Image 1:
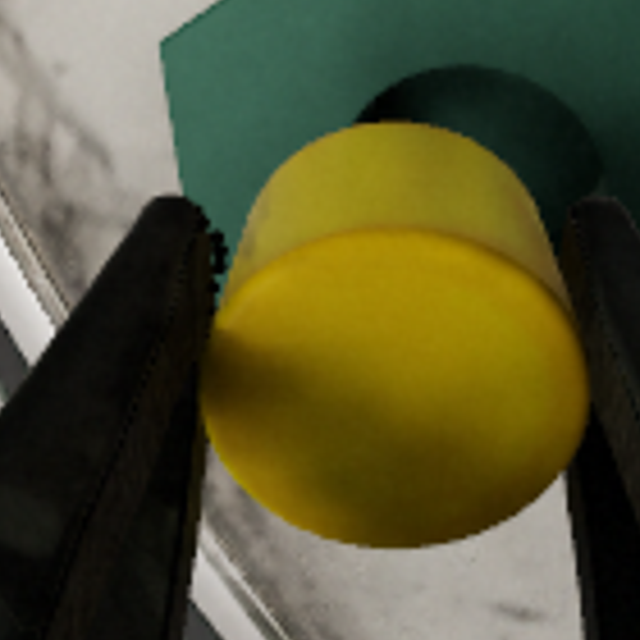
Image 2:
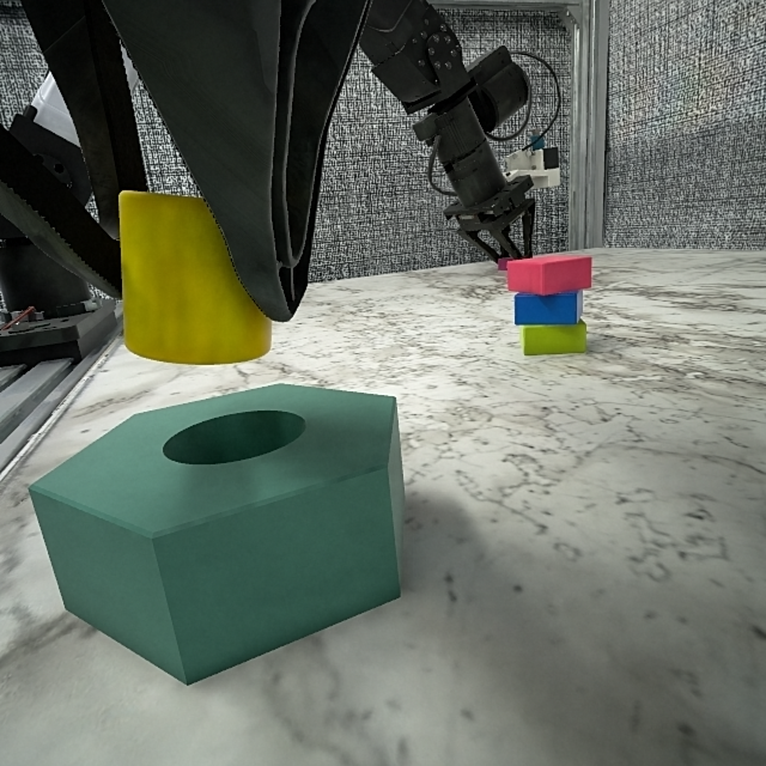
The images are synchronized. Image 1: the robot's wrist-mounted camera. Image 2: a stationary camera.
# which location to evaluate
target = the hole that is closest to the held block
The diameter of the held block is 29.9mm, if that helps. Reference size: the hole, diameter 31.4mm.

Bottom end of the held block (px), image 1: (394, 257)
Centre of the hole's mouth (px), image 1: (468, 193)
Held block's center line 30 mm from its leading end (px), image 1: (395, 401)
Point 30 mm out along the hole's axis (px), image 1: (427, 307)
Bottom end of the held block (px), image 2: (200, 348)
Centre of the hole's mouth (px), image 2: (236, 434)
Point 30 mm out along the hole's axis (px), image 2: (212, 301)
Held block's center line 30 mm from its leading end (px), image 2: (201, 203)
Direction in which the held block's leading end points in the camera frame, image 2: [-0.10, 0.95, 0.28]
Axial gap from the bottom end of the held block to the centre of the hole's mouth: 20 mm
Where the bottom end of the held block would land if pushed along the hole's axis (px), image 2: (217, 434)
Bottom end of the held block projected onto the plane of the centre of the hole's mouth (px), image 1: (426, 188)

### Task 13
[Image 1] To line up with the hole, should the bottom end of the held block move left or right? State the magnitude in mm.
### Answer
Right, 5 mm

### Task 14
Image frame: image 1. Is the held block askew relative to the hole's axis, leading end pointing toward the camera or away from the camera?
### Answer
Away

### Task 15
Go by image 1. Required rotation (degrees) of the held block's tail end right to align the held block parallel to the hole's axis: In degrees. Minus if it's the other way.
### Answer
-9
